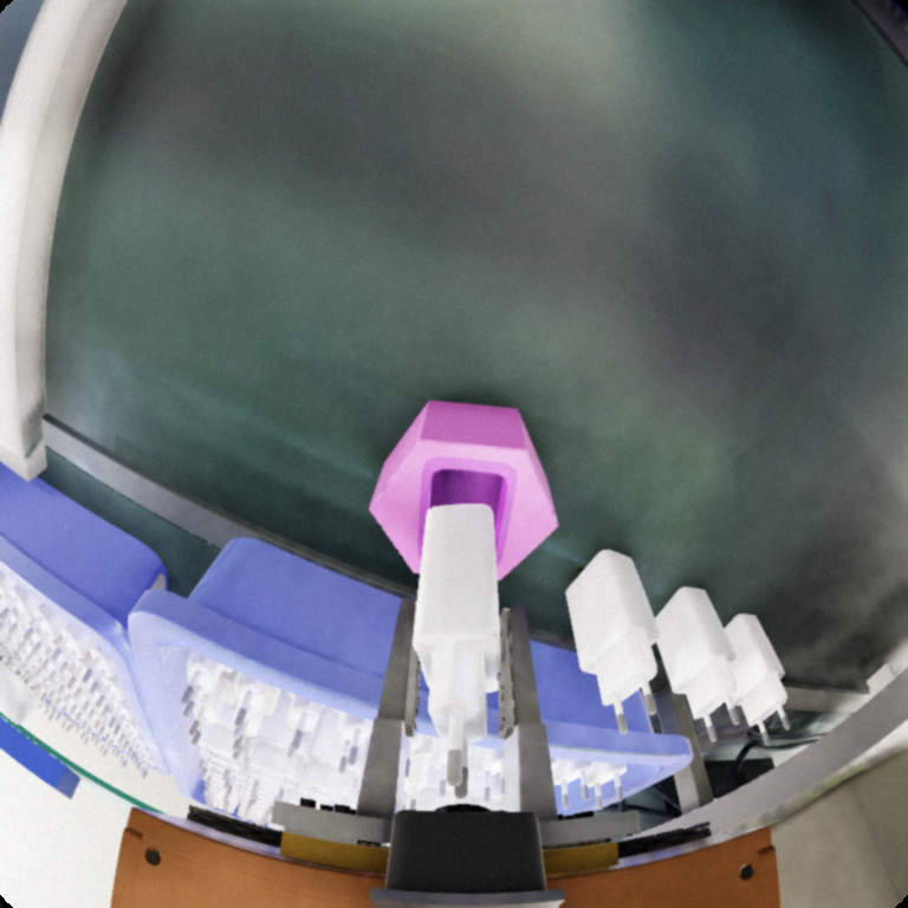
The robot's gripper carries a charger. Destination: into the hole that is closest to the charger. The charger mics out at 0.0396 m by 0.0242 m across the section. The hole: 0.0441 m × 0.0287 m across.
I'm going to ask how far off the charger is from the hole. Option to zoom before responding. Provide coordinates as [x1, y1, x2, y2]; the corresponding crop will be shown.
[200, 410, 660, 870]
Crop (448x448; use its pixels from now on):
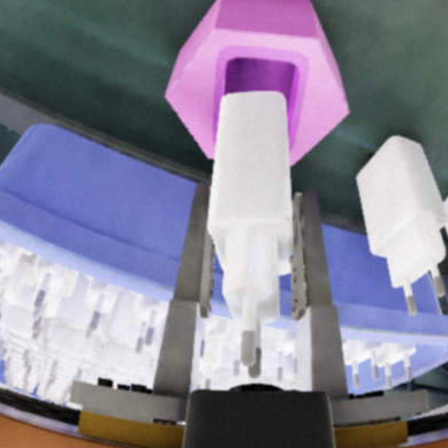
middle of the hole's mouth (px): (257, 106)
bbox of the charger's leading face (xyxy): [218, 87, 289, 160]
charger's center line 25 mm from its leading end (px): (255, 178)
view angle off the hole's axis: 37.5°
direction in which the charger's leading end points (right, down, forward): [0.03, -0.57, 0.82]

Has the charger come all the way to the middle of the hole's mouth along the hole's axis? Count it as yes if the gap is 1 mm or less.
no
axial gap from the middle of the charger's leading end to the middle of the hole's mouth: 0.0064 m
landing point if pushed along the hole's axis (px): (256, 117)

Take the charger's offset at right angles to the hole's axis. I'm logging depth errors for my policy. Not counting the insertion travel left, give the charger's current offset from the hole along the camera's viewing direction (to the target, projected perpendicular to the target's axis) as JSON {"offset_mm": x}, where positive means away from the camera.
{"offset_mm": 5.7}

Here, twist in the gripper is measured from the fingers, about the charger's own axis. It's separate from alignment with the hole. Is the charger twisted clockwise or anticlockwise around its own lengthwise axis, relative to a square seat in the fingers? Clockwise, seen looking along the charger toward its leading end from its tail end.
anticlockwise

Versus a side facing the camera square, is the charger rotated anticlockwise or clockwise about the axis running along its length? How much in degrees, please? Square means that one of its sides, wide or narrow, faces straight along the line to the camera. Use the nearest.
5.7° anticlockwise

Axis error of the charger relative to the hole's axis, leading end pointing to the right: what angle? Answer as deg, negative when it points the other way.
-0.8

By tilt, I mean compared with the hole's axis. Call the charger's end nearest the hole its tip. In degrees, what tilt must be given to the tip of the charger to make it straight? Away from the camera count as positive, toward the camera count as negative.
+5.8°

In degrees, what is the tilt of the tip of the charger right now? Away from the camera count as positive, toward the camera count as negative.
-5.8°

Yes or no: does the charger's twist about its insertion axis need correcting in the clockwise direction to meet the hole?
Yes
